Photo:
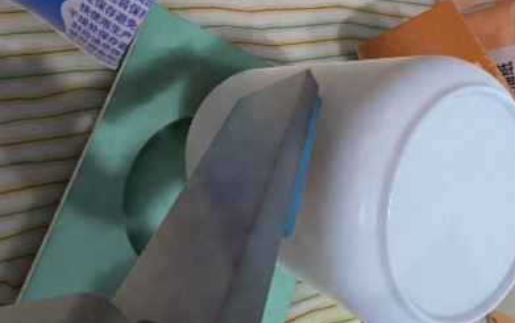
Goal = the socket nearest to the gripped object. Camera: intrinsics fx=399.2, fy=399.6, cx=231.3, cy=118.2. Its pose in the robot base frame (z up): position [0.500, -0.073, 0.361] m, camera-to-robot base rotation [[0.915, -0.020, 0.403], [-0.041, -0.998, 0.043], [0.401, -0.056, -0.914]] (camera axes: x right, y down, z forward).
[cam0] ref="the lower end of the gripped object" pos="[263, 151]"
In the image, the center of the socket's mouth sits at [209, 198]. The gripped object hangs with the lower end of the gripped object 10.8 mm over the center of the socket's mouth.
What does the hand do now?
Swing the gripped object's rear end 6 degrees toward the top of the picture and 4 degrees toward the viewer, pivoting on its leading end. Move the gripped object 25 mm toward the bottom of the picture and 17 mm toward the viewer. Then slide it straight in.
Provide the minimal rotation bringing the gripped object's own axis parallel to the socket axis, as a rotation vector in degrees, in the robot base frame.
[-7, -3, 0]
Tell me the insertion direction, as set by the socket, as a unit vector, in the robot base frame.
[0.00, 0.00, -1.00]
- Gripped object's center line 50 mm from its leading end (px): [338, 171]
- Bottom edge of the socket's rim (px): [193, 287]
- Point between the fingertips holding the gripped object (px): [343, 207]
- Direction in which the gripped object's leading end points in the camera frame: [-0.44, -0.06, 0.89]
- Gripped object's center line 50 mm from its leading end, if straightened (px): [332, 154]
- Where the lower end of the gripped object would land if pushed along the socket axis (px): [252, 151]
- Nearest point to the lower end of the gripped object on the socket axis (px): [218, 202]
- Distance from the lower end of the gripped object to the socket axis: 30 mm
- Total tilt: 7 degrees
